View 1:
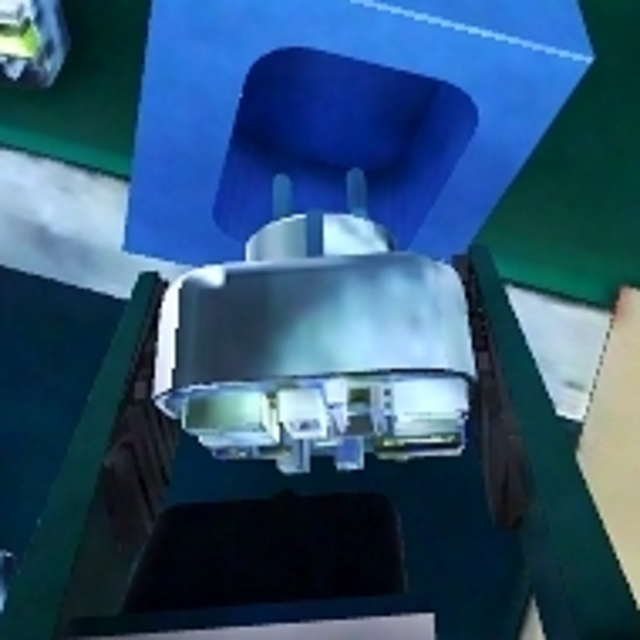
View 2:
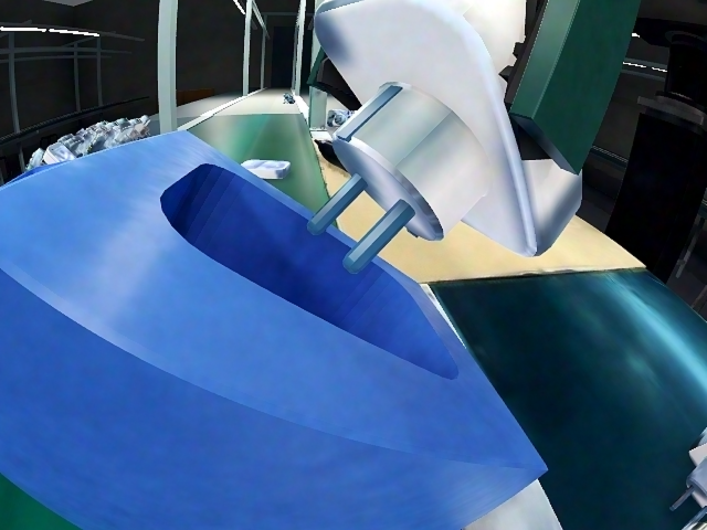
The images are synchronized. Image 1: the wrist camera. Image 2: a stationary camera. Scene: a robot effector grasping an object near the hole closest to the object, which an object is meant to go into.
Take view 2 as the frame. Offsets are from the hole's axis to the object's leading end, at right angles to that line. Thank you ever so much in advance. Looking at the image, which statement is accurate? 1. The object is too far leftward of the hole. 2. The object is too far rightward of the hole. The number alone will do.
1
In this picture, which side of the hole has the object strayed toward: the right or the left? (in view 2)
It has strayed toward the left.
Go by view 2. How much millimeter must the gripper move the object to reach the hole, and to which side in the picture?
1.9 mm to the right
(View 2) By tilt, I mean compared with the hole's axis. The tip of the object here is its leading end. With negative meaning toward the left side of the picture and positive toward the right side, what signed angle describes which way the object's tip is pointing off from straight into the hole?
-6°
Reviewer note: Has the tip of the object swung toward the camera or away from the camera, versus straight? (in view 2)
The tip has swung 13° toward the camera.
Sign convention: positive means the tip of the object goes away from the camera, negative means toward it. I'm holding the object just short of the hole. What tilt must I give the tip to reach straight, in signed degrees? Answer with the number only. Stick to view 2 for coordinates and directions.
13
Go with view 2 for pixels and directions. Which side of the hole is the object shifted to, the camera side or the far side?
The camera side, 6.0 mm.
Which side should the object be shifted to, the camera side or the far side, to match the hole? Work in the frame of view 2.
The far side, 6.0 mm.
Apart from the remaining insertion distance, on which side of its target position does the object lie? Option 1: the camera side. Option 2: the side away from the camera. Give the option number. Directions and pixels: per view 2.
1
